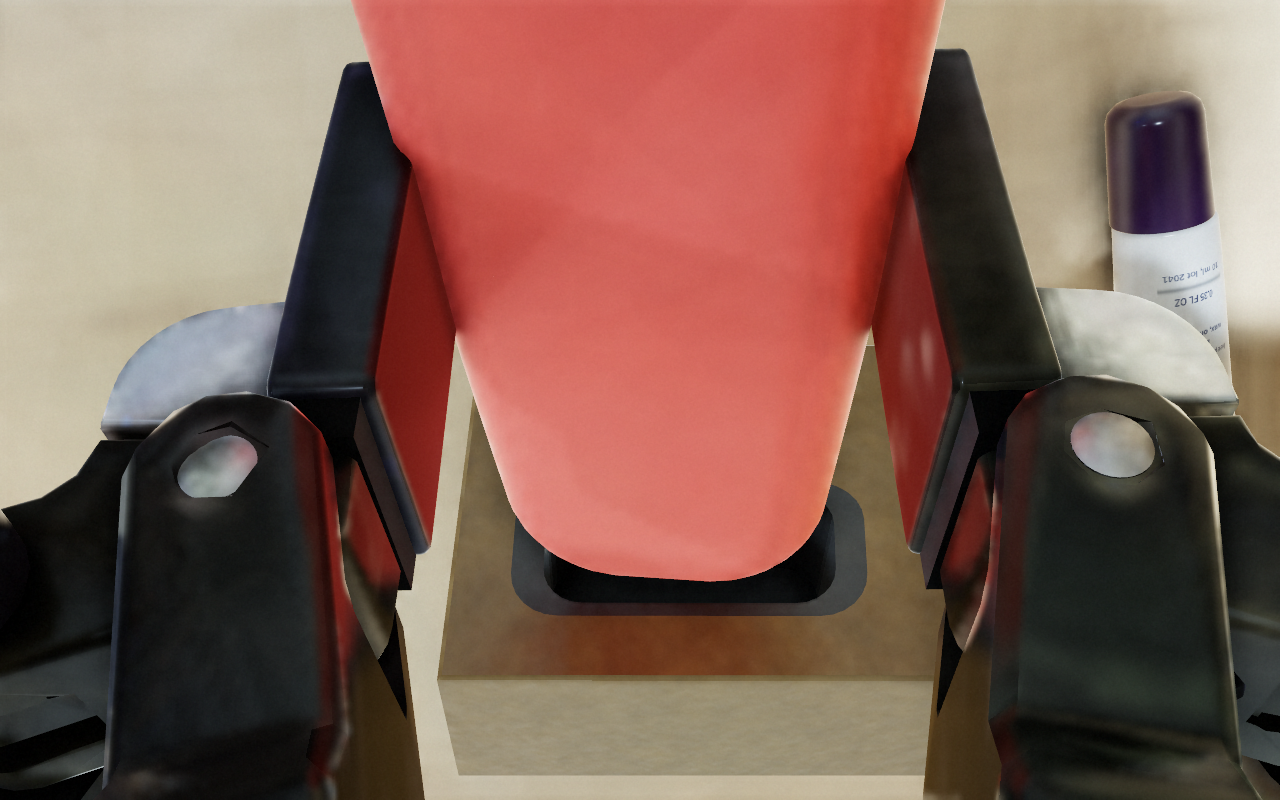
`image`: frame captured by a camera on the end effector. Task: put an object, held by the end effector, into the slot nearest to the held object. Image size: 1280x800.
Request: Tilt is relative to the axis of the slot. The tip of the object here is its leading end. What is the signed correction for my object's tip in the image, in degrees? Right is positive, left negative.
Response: -3°
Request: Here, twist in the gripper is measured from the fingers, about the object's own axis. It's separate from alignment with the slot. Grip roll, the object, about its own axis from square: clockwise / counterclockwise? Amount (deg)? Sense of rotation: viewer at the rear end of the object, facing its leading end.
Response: clockwise, 5°
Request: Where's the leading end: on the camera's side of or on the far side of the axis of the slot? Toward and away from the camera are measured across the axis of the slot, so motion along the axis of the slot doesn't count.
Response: camera's side
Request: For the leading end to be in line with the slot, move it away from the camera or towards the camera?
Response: away
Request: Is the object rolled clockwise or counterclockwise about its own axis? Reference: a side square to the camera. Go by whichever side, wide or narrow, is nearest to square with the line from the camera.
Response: clockwise
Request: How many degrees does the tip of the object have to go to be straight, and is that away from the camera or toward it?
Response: 6°, toward the camera
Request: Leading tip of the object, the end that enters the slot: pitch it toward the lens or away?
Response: Toward the lens
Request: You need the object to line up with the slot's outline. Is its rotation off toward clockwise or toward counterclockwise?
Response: It's off toward clockwise.
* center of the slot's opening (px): (691,545)
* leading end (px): (669,533)
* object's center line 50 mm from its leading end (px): (658,253)
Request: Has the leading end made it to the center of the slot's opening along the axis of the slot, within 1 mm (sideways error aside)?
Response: no
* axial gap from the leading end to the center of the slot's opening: 6.7 mm
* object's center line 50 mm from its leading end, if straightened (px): (686,217)
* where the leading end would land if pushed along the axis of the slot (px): (668,564)
